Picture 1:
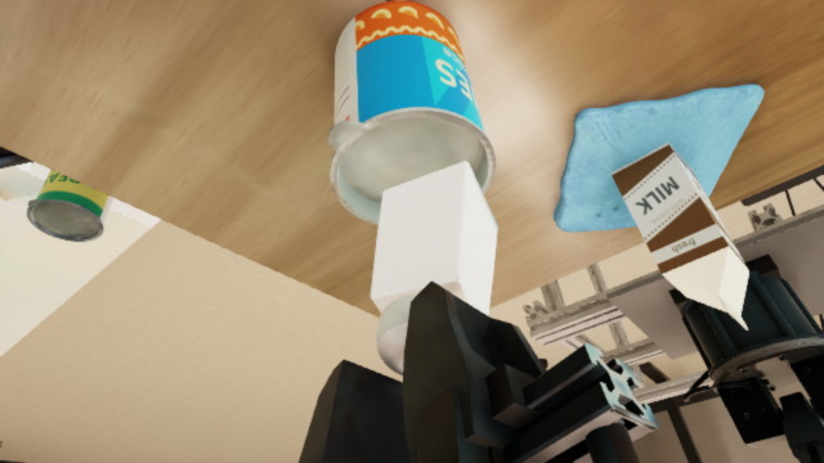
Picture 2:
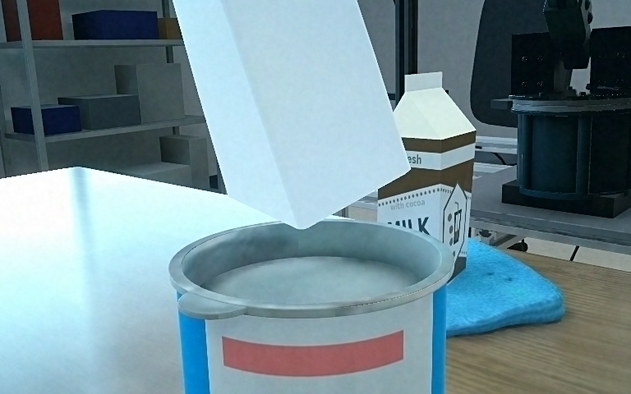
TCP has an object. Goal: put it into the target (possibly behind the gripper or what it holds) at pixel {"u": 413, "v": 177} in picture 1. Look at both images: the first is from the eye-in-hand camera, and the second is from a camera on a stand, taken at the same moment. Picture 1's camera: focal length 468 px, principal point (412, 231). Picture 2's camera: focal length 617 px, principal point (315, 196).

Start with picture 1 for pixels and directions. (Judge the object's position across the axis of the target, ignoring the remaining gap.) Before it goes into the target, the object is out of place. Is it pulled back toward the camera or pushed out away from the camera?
Pushed out
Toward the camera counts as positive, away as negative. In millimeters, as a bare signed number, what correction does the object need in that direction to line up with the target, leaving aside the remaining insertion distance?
3.6
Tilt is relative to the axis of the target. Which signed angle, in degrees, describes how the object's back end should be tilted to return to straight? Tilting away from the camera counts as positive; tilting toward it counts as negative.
+17°
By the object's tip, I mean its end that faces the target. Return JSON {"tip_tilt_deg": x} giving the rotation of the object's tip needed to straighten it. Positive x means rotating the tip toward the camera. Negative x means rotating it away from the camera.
{"tip_tilt_deg": 17}
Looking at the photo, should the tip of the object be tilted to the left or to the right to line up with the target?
To the left.
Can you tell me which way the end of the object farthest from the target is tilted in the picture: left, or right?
Left
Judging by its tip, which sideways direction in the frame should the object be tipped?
Left
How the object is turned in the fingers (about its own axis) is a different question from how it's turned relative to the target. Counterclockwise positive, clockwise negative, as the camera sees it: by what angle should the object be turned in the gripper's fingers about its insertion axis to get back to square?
31°
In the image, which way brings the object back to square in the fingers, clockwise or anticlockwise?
anticlockwise
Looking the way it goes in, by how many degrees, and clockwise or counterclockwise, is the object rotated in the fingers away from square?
It's rotated 31° clockwise away from square.
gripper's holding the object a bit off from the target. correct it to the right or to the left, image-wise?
to the left
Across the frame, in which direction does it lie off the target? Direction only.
right
